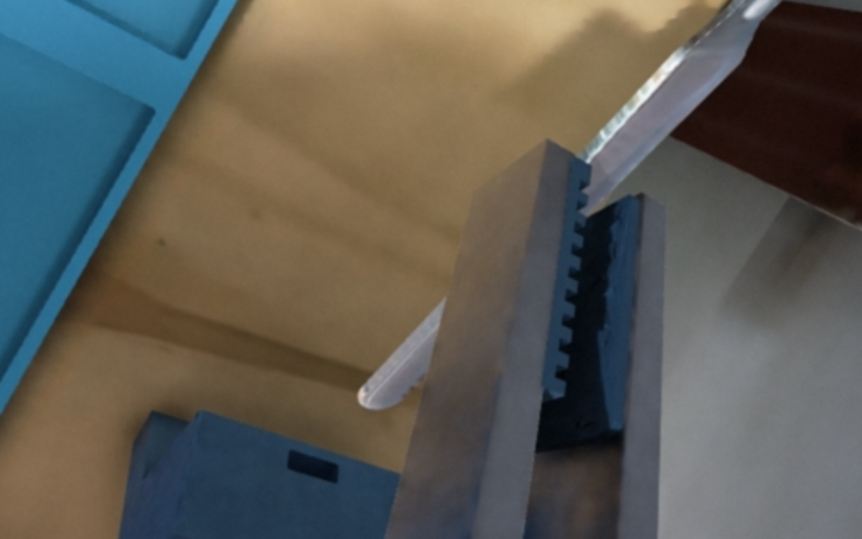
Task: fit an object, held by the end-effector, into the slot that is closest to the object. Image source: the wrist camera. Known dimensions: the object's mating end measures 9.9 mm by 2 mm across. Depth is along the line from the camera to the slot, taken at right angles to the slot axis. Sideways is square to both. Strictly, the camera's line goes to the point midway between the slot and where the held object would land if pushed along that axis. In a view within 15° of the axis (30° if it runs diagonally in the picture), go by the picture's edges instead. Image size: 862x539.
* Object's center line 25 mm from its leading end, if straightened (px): (433,336)
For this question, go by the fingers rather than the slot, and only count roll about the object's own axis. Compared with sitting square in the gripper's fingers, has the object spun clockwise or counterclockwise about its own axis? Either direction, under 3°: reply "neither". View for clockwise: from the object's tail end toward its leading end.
Counterclockwise
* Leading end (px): (369,405)
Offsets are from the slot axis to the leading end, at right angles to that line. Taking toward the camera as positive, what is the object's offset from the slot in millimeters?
2 mm
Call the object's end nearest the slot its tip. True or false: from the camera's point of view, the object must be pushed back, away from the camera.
True
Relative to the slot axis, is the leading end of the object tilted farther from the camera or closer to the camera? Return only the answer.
Farther
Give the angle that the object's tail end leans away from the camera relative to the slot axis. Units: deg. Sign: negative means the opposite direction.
-6
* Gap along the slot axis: 26 mm
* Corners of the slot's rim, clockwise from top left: (289,448), (338,464), (337,484), (286,468)
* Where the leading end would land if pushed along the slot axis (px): (309,469)
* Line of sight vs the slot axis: 44°
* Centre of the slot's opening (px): (313,466)
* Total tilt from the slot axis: 6°
